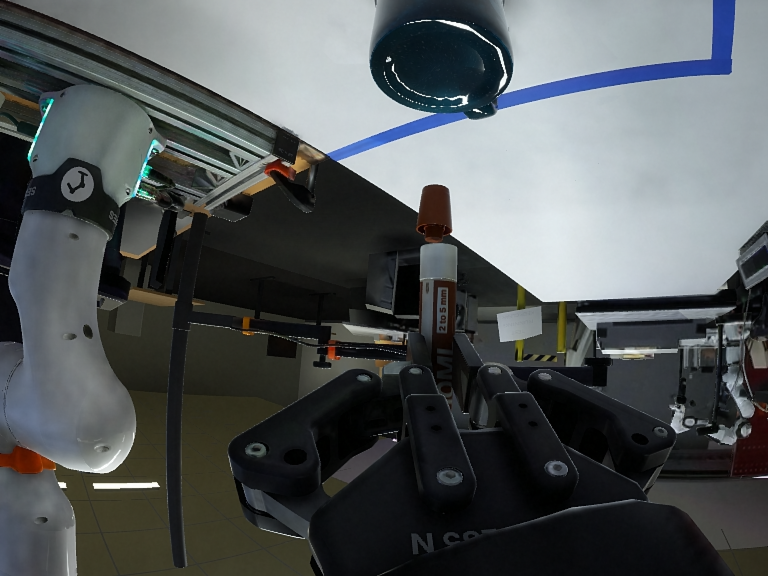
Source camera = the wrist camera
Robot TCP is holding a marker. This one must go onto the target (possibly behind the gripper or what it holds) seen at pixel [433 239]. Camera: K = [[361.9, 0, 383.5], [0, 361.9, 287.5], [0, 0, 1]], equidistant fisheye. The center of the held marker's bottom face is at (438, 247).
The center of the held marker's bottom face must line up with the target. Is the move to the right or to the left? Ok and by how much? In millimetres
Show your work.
Leading end at (438, 247), target at (433, 239)
Gap along the axis ≈ 5.9 mm
Pushed straight on, it lands at (439, 236)
Its miss has a component of 5.3 px to the right
Scale that way ≈ 2.0 px/mm
Offset = 5.3 / 2.0 = 2.6 mm
Answer: 2.6 mm left
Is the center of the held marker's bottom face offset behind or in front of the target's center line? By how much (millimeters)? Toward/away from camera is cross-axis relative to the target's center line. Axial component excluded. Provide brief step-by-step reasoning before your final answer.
Leading end at (438, 247), target at (433, 239)
Gap along the axis ≈ 5.9 mm
Pushed straight on, it lands at (439, 236)
Its miss has a component of 3.9 px toward the viewer
Scale that way ≈ 0.66 px/mm
Offset = 3.9 / 0.66 = 5.9 mm
Answer: 5.9 mm in front
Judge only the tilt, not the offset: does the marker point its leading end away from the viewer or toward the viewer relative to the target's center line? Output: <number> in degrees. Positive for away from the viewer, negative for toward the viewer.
-4
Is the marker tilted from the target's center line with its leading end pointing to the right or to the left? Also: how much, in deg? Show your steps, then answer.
Leading end at (438, 247)
50 mm back along its center line: (436, 351)
If it were straight, that would be at (432, 351)
The difference has a component of 3.5 px to the right
At about 2.14 px/mm, that's 3.5 / 2.14 = 1.6 mm
Its tail end leans asin(1.6 / 50) = 2° that way, so its leading end points to the left
Answer: 2° left
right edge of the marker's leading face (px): (457, 247)
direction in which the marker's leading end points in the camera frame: [0.04, -0.99, 0.13]
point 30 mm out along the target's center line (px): (430, 298)
